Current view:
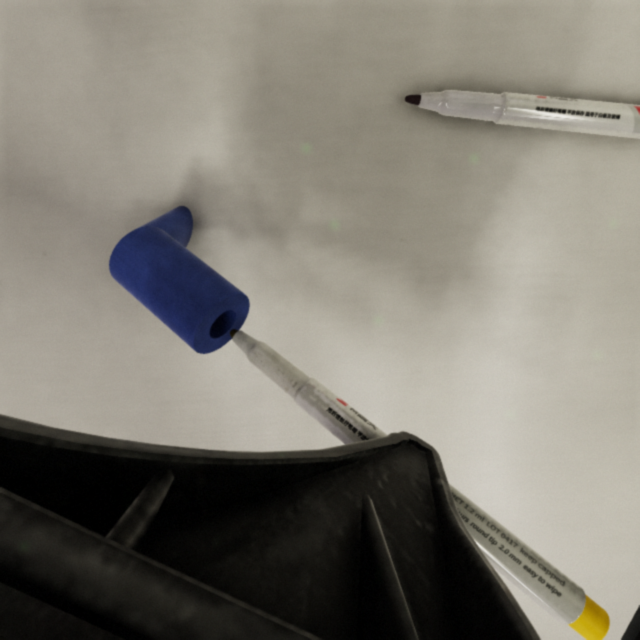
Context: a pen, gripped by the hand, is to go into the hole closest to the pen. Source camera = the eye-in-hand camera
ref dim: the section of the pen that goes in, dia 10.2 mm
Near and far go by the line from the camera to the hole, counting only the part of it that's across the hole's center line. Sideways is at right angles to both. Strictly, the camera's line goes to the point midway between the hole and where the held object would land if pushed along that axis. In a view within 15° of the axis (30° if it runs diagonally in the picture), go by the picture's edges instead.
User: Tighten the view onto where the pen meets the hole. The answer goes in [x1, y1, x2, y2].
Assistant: [170, 270, 310, 410]
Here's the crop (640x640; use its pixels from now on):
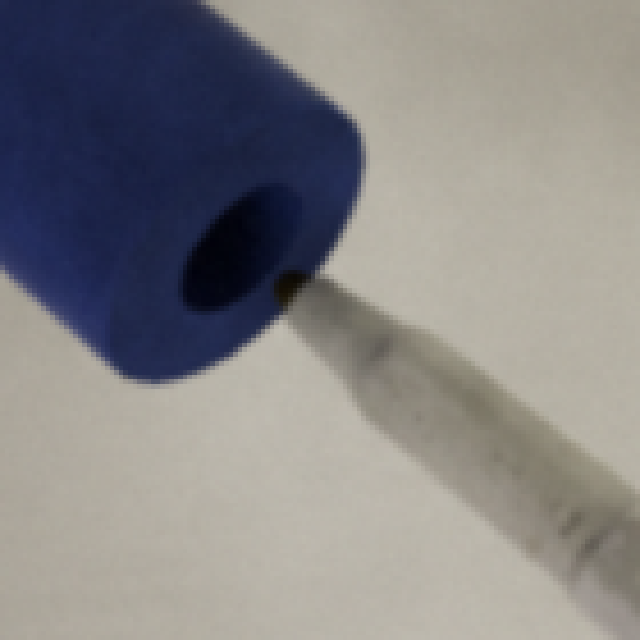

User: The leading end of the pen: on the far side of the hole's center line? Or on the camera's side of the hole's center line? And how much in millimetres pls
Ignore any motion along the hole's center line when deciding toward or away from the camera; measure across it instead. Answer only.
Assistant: far side, 5.6 mm

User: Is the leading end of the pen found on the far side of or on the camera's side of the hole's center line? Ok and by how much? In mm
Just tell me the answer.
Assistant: far side, 5.6 mm

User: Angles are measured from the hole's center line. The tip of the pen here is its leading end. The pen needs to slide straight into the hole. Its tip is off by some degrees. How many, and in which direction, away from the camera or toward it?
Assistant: 5 degrees, toward the camera.

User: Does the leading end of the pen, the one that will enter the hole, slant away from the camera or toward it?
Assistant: toward

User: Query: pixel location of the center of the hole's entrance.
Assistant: (243, 248)

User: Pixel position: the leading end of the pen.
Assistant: (280, 279)

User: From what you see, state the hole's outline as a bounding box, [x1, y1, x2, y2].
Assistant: [180, 183, 302, 313]

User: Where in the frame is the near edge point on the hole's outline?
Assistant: (212, 223)

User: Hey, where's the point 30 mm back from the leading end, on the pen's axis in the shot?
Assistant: (594, 532)

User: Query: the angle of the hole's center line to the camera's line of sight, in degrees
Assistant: 62°

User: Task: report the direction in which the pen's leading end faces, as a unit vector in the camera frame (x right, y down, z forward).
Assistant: [-0.78, -0.58, 0.22]
